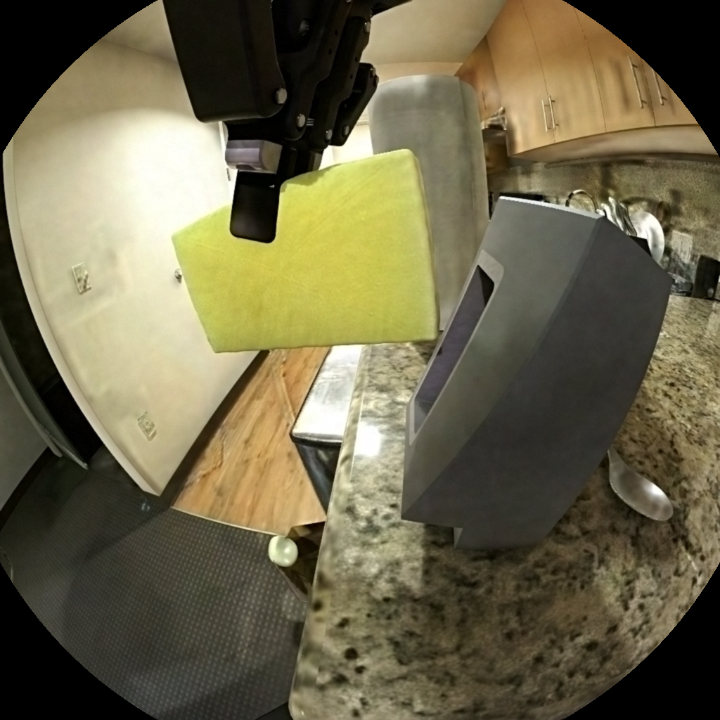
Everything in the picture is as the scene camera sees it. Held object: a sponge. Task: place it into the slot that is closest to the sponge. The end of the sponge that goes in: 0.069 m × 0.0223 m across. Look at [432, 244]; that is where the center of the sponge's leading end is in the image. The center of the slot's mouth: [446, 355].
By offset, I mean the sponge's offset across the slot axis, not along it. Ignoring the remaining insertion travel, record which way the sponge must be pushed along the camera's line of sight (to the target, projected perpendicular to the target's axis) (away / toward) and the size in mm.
Away, 3.1 mm
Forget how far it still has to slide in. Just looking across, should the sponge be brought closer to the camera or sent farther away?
farther away
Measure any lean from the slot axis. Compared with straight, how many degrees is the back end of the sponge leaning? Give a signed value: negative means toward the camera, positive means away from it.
+16°
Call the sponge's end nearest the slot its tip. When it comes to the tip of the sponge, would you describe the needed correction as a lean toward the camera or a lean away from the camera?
Away
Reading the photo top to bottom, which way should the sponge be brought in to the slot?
Toward the bottom
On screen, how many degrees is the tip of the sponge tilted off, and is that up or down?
23°, up
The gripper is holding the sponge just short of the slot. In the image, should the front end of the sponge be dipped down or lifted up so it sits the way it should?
down
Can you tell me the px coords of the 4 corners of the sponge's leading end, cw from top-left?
[414, 148], [418, 157], [441, 317], [441, 341]
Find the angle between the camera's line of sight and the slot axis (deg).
72 deg
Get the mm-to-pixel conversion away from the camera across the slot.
0.9
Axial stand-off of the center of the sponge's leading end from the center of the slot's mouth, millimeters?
19.5 mm
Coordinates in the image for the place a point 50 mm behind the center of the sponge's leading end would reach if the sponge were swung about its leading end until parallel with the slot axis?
[300, 208]
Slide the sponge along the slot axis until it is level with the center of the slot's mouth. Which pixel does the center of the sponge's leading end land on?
[480, 263]
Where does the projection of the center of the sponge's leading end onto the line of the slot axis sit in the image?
[400, 340]
